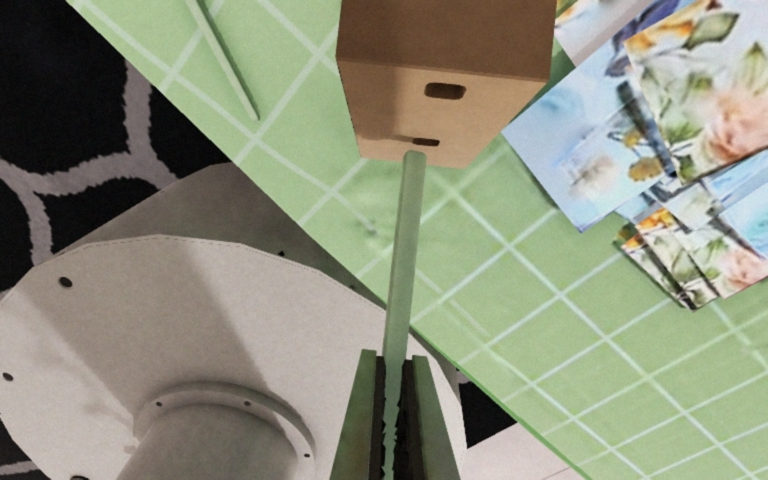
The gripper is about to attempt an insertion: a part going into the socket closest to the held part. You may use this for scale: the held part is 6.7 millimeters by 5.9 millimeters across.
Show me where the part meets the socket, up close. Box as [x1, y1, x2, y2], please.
[350, 110, 490, 250]
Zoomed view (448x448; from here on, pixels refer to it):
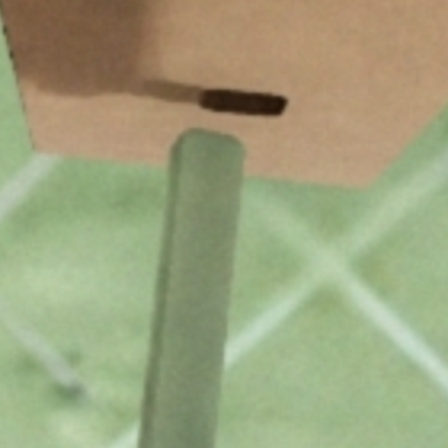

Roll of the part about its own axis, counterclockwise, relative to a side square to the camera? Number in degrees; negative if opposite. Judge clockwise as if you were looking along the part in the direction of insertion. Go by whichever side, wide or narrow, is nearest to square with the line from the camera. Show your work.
Across its leading end, its midline runs from (174, 134) to (241, 148)
Square to the camera, that would run from (172, 137) to (242, 144)
So it's rolled about 15° clockwise
Answer: -15

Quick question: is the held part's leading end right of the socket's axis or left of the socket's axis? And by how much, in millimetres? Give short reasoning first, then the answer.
Leading end at (207, 141), socket at (242, 103)
Gap along the axis ≈ 4.4 mm
Pushed straight in, it lands at (212, 95)
Its miss has a component of 30.2 px left
Scale that way ≈ 10.46 px/mm
Offset = 30.2 / 10.46 = 2.9 mm
Answer: left, 2.9 mm

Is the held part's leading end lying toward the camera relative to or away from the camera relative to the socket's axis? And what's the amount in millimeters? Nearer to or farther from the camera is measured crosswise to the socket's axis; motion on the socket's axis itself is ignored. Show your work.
Leading end at (207, 141), socket at (242, 103)
Gap along the axis ≈ 4.4 mm
Pushed straight in, it lands at (212, 95)
Its miss has a component of 5.1 px toward the camera
Scale that way ≈ 3.07 px/mm
Offset = 5.1 / 3.07 = 1.7 mm
Answer: toward, 1.7 mm

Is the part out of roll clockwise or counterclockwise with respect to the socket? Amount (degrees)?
clockwise, 12°

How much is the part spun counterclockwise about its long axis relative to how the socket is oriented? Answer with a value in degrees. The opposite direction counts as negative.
-12

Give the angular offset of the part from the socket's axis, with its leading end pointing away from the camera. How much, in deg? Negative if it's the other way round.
11
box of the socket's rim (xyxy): [197, 88, 288, 116]
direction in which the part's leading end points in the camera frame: [0.11, -0.97, 0.22]
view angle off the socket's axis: 74°
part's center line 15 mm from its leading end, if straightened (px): (191, 297)
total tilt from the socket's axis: 11°
